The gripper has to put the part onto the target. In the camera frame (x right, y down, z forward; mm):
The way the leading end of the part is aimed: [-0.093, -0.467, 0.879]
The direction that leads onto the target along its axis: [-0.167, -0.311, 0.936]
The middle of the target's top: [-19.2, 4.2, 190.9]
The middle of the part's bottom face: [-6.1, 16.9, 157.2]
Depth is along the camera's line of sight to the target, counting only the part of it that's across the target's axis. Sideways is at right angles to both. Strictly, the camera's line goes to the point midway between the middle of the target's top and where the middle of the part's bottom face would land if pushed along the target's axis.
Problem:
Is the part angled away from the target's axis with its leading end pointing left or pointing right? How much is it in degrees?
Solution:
right, 6.1 deg

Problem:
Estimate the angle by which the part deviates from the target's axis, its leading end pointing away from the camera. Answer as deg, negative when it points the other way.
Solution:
-8.5

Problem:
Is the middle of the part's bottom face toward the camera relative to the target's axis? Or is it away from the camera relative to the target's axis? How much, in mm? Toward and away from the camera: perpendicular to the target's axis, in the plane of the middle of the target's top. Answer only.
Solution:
away, 2.9 mm

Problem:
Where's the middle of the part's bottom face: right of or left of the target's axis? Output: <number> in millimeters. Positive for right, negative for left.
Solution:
6.4
